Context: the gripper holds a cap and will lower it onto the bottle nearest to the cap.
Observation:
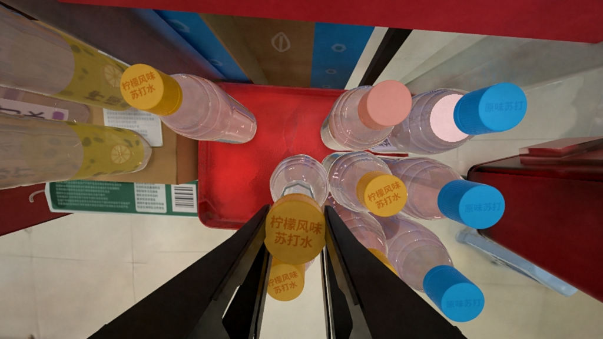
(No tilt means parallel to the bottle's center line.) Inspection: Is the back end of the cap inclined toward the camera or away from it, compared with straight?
The back end is inclined 5° toward the camera.
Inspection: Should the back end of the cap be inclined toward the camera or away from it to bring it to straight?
The back end should be inclined 5° away from the camera.
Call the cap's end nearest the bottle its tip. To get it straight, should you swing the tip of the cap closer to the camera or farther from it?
closer
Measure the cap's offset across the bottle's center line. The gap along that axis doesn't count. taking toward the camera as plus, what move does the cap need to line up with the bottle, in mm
+3.5 mm
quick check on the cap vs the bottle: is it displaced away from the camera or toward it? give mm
away from the camera, 3.5 mm
